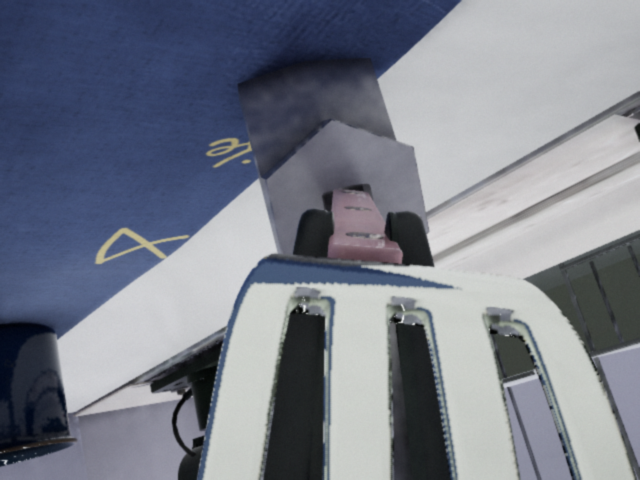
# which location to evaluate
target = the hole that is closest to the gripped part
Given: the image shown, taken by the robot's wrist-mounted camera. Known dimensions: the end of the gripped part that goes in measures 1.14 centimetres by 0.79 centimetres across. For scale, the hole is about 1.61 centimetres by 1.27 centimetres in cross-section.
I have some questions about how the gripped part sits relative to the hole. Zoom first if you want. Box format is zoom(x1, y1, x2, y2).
zoom(300, 150, 400, 250)
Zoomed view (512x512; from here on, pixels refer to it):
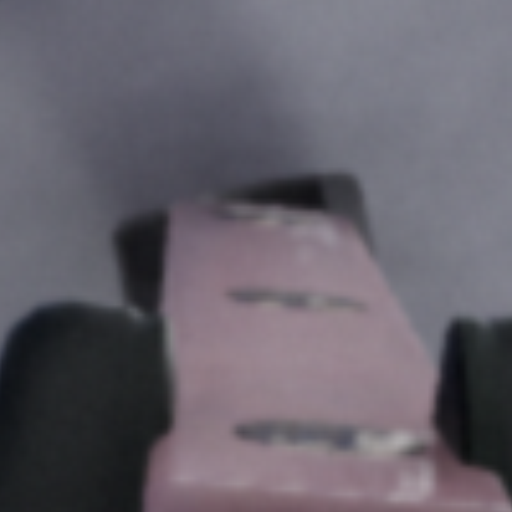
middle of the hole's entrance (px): (252, 287)
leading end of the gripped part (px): (256, 263)
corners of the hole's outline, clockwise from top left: (107, 216), (356, 161), (395, 357), (149, 414)
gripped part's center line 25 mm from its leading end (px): (264, 303)
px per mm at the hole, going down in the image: 15.9
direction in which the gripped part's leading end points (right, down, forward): [0.02, -0.14, 0.99]
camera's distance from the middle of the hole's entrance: 22.6 cm
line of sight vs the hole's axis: 12°
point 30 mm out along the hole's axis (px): (356, 327)
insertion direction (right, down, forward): [-0.15, -0.12, 0.98]

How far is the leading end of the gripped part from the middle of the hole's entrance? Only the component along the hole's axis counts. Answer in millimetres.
Unclear from nearly end-on: probably 0 to 17 mm. A side view would settle it.
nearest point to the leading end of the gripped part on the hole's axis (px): (253, 288)
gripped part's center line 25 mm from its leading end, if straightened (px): (340, 292)
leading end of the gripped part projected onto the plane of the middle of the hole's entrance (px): (255, 262)

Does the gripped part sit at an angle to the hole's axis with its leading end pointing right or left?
right

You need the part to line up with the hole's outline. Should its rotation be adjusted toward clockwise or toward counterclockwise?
It should be adjusted toward counterclockwise.

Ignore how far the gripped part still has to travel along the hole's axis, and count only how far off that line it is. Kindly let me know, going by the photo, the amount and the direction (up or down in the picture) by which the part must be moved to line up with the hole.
Down, 2 mm

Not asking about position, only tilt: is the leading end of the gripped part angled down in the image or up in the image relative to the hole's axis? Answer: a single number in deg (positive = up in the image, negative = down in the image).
+1
